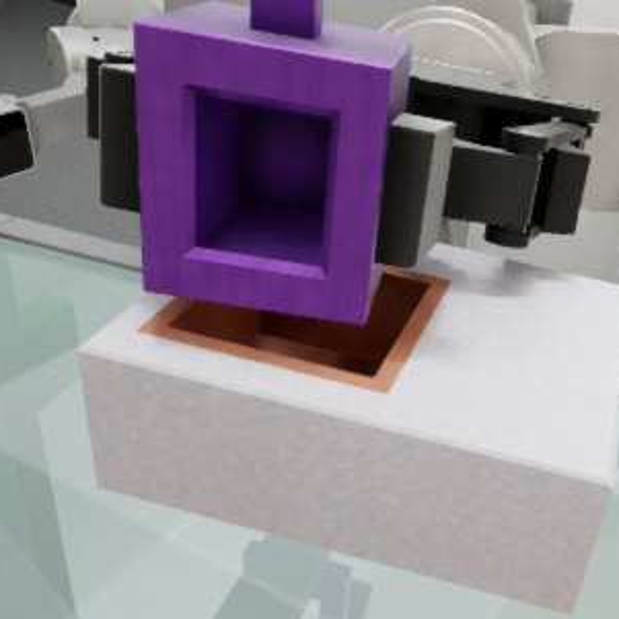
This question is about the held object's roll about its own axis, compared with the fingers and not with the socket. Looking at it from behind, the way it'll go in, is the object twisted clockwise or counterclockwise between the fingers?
counterclockwise
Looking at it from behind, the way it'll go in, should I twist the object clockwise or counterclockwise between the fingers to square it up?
clockwise
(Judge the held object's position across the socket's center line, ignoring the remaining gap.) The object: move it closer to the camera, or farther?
Closer
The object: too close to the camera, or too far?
Too far
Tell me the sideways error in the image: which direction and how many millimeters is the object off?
Left, 5 mm
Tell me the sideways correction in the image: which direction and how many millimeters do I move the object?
Right, 5 mm
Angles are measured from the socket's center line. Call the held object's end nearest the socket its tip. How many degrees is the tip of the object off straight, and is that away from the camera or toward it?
5°, toward the camera
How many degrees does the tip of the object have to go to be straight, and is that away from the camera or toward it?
5°, away from the camera
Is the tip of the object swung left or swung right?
It's swung left.
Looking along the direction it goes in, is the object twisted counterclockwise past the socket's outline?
Yes.
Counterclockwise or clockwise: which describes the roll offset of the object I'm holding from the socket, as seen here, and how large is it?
Counterclockwise, 10°.
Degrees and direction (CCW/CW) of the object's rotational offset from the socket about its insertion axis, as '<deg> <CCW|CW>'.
10 CCW
